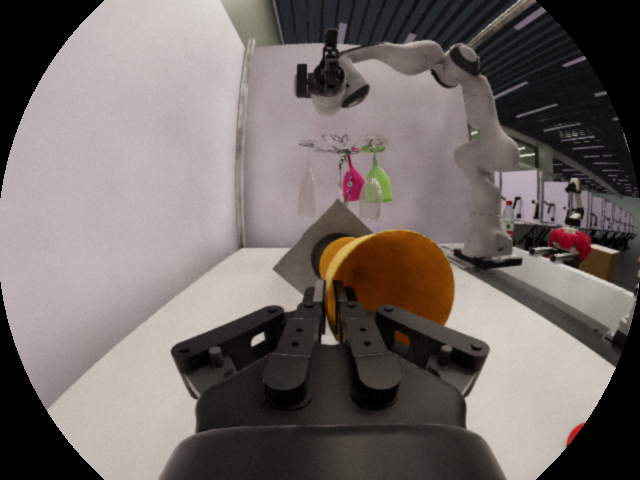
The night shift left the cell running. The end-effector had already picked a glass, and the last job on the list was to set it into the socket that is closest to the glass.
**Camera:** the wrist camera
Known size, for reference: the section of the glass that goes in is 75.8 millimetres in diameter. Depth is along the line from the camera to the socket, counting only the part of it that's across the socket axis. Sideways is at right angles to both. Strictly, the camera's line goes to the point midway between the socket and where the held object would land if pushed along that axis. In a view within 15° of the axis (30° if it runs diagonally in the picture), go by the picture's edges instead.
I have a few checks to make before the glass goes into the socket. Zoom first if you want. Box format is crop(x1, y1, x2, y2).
crop(260, 170, 500, 410)
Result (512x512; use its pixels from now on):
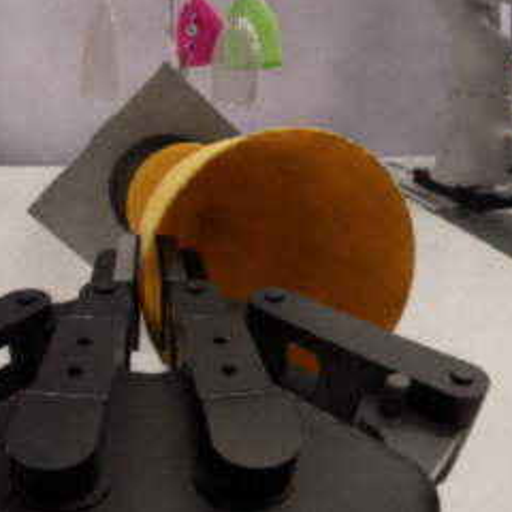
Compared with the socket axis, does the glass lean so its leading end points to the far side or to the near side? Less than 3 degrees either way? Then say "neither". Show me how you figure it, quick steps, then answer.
Leading end at [188, 205]
50 mm back along its center line: [205, 217]
If it were straight, that would be at [204, 234]
The difference has a component of 14.2 px to the near side
At about 1.79 px/mm, that's 14.2 / 1.79 = 7.9 mm
Its back end leans asin(7.9 / 50) = 9° that way, so its leading end points to the far side
So: Far side
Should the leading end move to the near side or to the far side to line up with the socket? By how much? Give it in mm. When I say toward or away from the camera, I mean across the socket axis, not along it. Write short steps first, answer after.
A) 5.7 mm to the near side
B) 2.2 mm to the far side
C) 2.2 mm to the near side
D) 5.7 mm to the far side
Leading end at [188, 205], socket at [165, 191]
Gap along the axis ≈ 27.9 mm
Pushed straight in, it lands at [182, 192]
Its miss has a component of 8.2 px to the far side
Scale that way ≈ 1.43 px/mm
Offset = 8.2 / 1.43 = 5.7 mm
So: A
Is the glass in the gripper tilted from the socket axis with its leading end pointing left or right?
Left
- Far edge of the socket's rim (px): [187, 239]
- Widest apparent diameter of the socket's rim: 115 px
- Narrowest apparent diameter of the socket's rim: 109 px
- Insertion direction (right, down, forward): [-0.04, -0.19, 0.98]
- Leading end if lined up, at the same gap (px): [170, 204]
